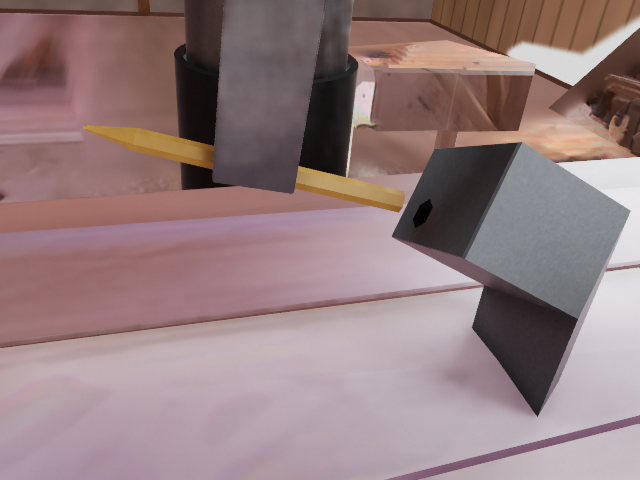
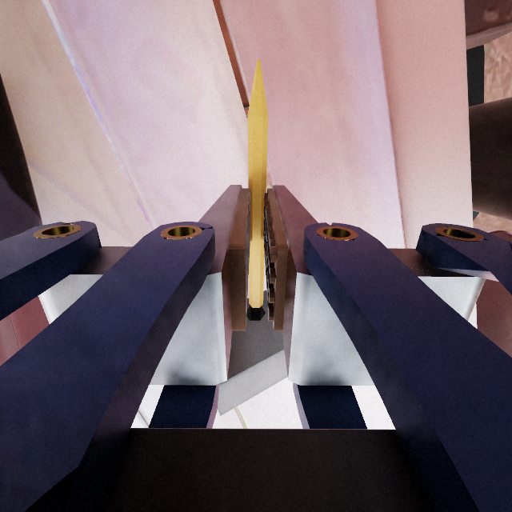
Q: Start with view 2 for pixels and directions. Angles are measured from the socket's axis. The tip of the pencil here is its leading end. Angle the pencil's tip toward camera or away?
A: away
